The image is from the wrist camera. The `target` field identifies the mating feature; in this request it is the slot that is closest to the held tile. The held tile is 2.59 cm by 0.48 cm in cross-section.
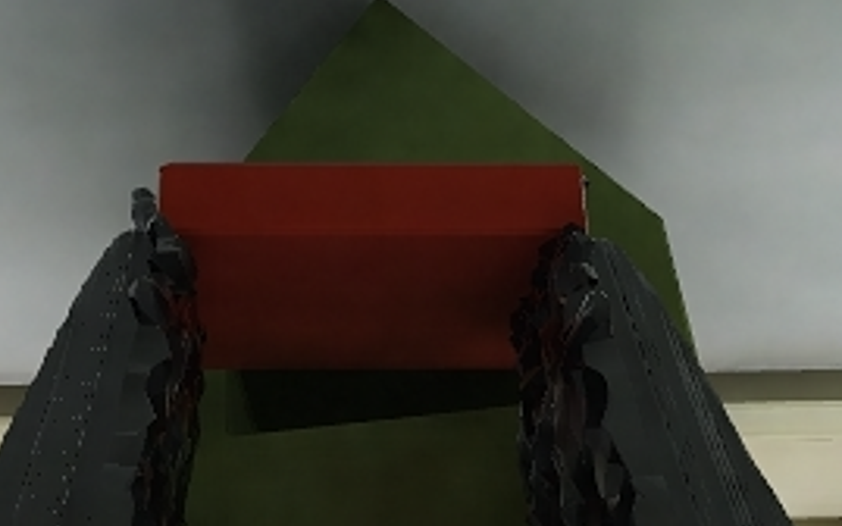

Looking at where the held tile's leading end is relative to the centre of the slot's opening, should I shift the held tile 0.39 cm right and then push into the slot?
No. Swing the held tile's tail end 7° left and 18° away from the camera, pivoting on its leading end. Turn it 2° counterclockwise, as seen from its tail end. Then make that move, and push it straight in.
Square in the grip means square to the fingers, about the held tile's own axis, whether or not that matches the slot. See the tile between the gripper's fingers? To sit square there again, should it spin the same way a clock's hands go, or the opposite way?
It should spin the same way as a clock's hands, by 2°.
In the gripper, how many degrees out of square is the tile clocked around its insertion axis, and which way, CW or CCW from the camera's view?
2° CCW
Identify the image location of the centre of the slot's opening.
[411, 369]
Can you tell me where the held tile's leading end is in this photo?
[354, 339]
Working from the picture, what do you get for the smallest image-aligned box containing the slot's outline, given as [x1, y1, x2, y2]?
[224, 302, 610, 437]
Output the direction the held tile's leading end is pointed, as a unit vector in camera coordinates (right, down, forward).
[-0.04, 0.46, 0.89]
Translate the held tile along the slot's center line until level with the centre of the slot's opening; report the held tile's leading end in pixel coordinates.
[364, 388]
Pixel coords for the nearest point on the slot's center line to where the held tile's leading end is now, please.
[403, 319]
